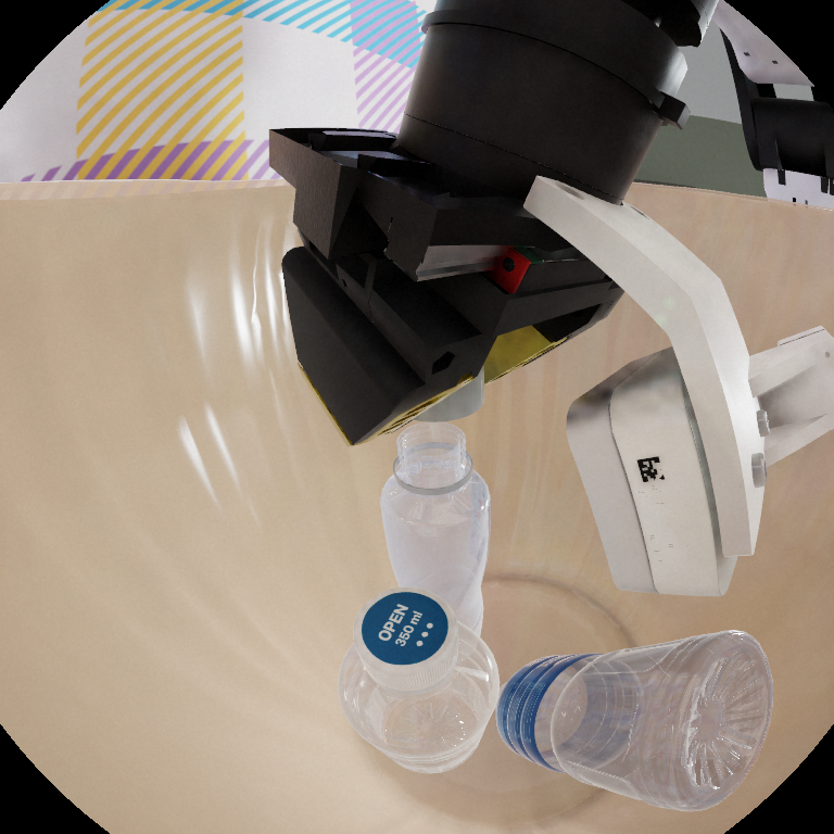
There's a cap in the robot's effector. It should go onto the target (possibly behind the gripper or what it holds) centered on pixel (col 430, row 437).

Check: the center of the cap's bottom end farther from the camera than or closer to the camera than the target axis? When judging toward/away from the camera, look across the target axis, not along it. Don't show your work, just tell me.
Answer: closer
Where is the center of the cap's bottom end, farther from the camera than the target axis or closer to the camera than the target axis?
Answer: closer
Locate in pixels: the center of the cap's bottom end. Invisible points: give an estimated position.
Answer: (437, 399)
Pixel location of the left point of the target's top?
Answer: (396, 439)
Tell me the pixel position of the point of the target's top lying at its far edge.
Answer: (430, 420)
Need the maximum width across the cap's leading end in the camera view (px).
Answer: 93 px
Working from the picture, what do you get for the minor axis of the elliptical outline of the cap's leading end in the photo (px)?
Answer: 41 px
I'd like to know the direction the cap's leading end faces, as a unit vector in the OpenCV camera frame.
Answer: [0.07, 0.88, 0.48]
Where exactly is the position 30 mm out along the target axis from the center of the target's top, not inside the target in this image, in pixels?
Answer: (426, 369)
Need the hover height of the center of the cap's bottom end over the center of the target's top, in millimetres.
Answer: 19 mm
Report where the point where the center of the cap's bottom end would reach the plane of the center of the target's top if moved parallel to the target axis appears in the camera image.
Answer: (440, 442)
